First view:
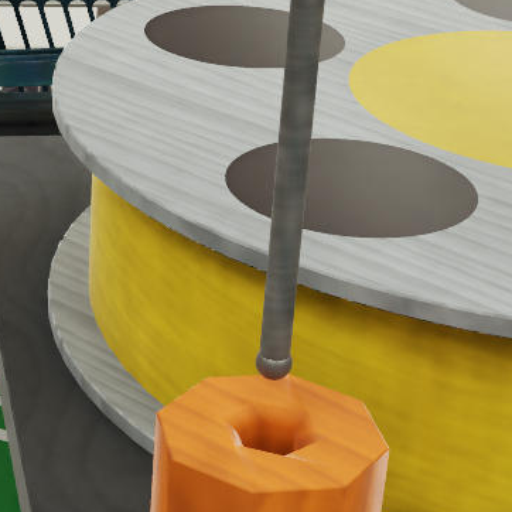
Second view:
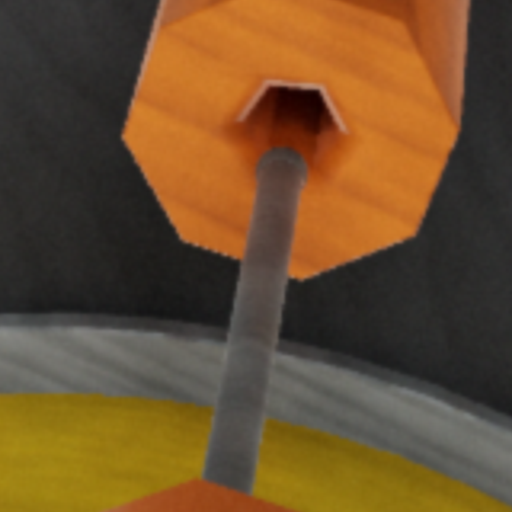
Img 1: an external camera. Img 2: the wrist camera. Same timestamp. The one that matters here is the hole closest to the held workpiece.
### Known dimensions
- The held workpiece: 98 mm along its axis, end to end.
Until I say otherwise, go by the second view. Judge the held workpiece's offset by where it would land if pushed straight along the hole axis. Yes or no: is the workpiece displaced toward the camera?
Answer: Yes
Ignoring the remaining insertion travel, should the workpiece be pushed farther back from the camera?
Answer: Yes.
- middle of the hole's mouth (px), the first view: (271, 428)
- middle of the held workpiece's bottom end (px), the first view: (272, 377)
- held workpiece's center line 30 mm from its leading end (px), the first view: (299, 86)
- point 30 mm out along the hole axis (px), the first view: (298, 150)
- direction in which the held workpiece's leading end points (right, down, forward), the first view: [-0.05, 0.89, 0.46]
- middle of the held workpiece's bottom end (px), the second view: (283, 160)
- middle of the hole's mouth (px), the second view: (289, 134)
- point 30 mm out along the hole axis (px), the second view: (249, 361)
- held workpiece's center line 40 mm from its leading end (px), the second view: (224, 498)
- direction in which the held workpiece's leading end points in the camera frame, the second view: [0.05, -0.55, 0.83]
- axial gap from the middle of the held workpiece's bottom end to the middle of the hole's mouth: 7 mm
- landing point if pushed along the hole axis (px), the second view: (291, 115)
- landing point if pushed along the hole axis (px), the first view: (267, 435)
